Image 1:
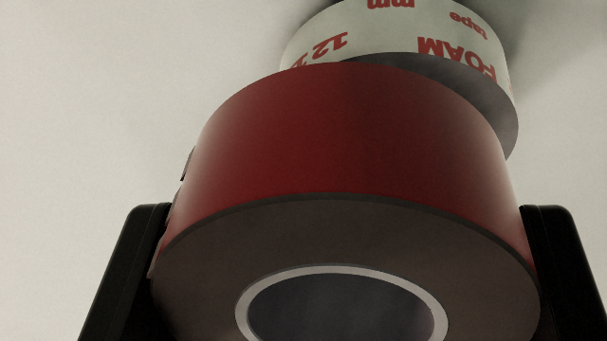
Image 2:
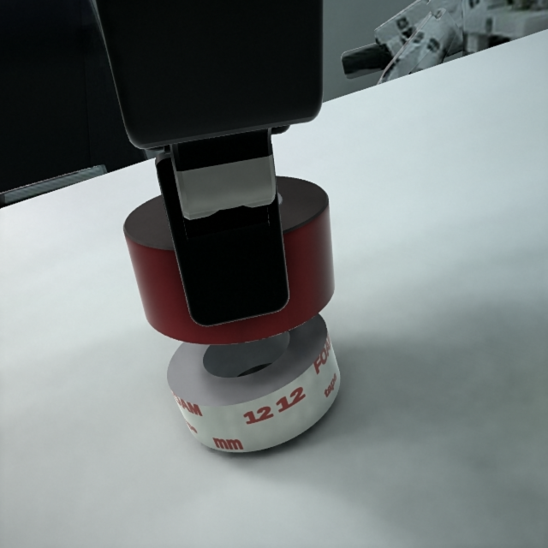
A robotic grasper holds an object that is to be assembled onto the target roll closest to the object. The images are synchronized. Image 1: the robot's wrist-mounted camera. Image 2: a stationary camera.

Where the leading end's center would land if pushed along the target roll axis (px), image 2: (253, 328)
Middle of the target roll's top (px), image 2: (246, 347)
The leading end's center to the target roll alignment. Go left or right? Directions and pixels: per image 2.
Left
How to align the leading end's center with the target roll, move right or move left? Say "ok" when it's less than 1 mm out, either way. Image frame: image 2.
Left
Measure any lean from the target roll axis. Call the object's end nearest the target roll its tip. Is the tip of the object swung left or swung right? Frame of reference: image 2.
It's swung left.
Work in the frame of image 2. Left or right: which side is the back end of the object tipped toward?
Right
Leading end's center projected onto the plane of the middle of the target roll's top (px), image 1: (345, 133)
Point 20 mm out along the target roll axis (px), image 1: (391, 237)
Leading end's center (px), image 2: (240, 291)
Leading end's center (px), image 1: (342, 190)
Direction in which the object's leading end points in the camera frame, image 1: [0.08, -0.70, 0.70]
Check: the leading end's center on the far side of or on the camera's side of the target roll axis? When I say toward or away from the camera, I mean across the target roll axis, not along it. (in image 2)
Far side
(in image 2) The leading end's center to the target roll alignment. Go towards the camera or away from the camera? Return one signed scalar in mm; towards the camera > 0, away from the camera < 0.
8
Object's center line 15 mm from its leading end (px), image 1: (340, 262)
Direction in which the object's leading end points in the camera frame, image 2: [0.11, 0.89, 0.44]
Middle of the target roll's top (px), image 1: (389, 144)
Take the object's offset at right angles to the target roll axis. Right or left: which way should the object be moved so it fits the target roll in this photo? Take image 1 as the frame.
right
